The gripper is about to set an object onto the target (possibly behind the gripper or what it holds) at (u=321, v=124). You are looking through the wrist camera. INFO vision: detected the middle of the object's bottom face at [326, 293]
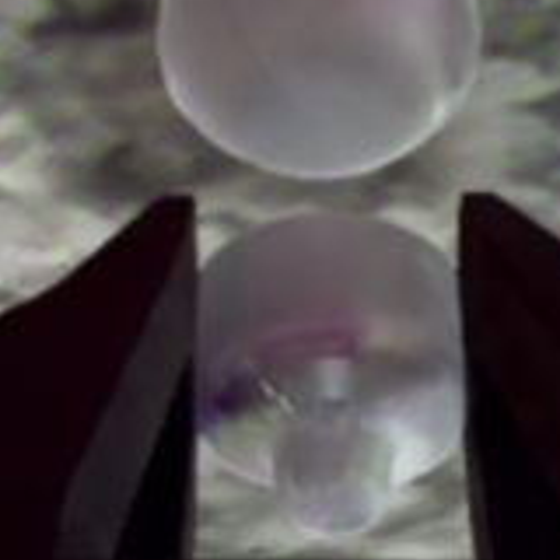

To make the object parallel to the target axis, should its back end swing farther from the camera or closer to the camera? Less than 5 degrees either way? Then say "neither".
neither
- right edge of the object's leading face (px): [463, 289]
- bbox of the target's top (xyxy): [226, 60, 416, 184]
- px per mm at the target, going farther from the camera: 7.3
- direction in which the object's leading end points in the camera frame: [0.03, -0.69, 0.72]
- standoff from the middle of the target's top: 17.2 mm
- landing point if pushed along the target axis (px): [321, 136]
